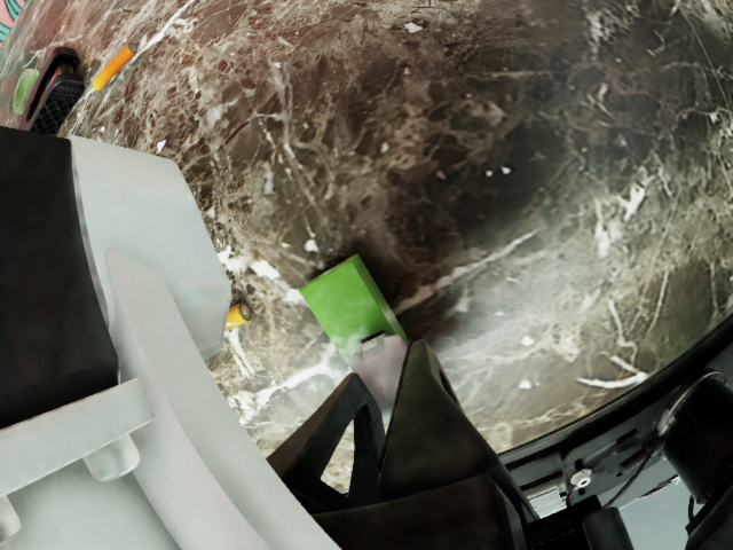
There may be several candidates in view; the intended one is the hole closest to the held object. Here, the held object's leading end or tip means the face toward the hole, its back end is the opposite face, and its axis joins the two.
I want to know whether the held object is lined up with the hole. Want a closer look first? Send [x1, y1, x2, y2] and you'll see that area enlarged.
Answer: [330, 270, 450, 390]
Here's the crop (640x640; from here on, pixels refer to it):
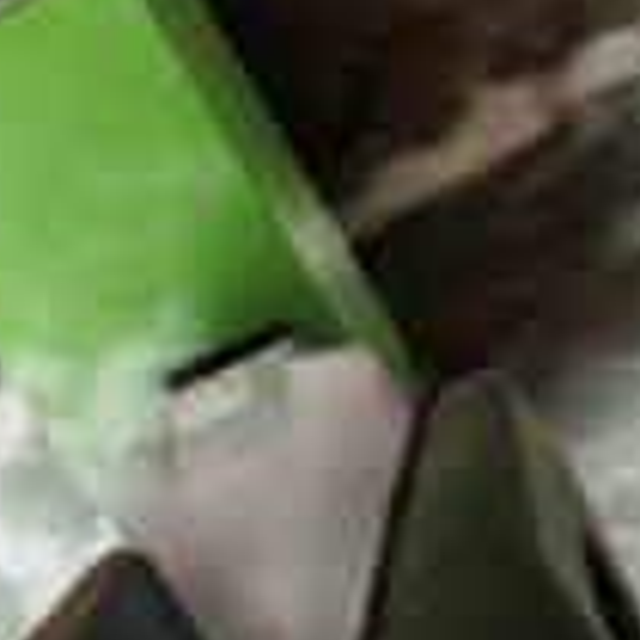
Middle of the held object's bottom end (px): (240, 370)
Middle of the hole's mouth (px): (238, 370)
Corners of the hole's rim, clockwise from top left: (166, 376), (284, 319), (311, 363), (193, 419)
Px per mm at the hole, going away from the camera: 10.8
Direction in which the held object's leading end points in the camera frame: [0.16, -0.23, 0.96]
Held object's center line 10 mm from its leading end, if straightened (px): (222, 430)
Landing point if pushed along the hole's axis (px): (250, 339)
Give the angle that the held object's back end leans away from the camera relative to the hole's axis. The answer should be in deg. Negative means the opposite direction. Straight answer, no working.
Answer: -0.8
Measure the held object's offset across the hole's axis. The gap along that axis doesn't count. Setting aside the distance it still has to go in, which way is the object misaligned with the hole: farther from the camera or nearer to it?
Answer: Nearer
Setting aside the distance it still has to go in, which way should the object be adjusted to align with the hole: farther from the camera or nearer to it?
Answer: Farther
